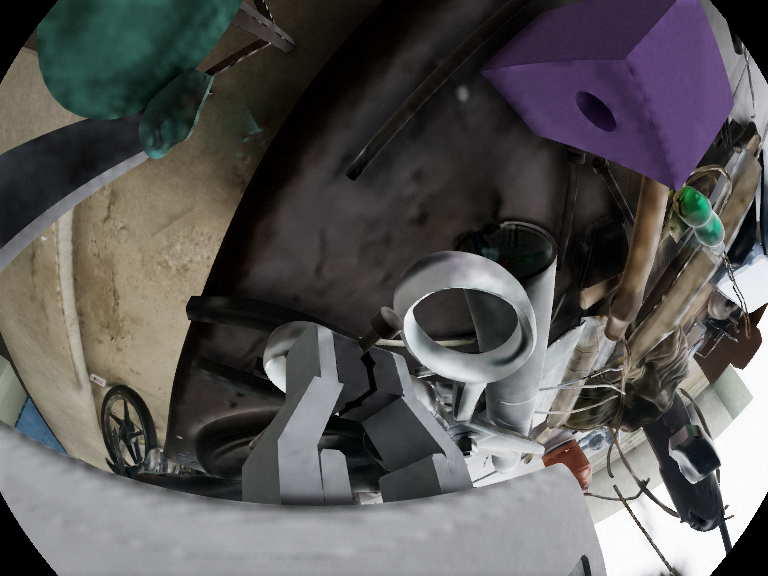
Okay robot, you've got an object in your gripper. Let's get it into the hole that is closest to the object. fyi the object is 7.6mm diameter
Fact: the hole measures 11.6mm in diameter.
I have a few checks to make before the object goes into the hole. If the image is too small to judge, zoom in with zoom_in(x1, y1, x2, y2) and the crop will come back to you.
zoom_in(260, 30, 710, 480)
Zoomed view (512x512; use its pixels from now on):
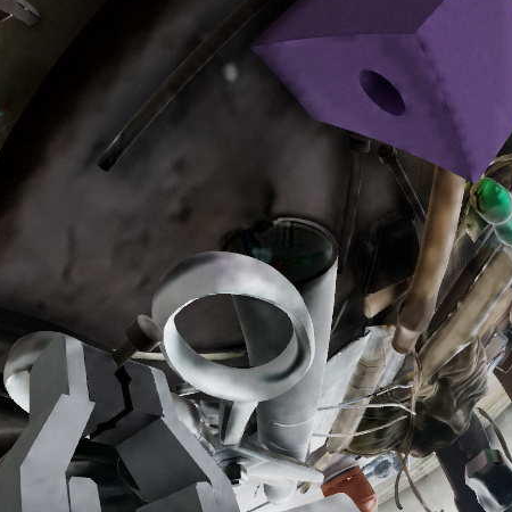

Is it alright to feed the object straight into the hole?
Not yet. Move the object 2 mm toward the viewer. Then guide it straight in.

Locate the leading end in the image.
(150, 327)

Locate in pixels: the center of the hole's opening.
(381, 93)

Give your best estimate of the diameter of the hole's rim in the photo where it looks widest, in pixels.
60 px

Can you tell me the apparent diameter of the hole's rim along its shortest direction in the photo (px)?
25 px

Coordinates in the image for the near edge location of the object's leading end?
(144, 333)

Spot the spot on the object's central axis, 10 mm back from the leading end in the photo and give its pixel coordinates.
(123, 353)

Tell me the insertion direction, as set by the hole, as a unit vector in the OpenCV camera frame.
[0.64, -0.66, -0.39]

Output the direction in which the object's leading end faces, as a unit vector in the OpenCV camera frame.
[0.63, -0.66, -0.41]

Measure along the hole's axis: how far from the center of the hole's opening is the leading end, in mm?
71 mm

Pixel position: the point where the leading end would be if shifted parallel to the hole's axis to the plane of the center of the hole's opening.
(378, 95)
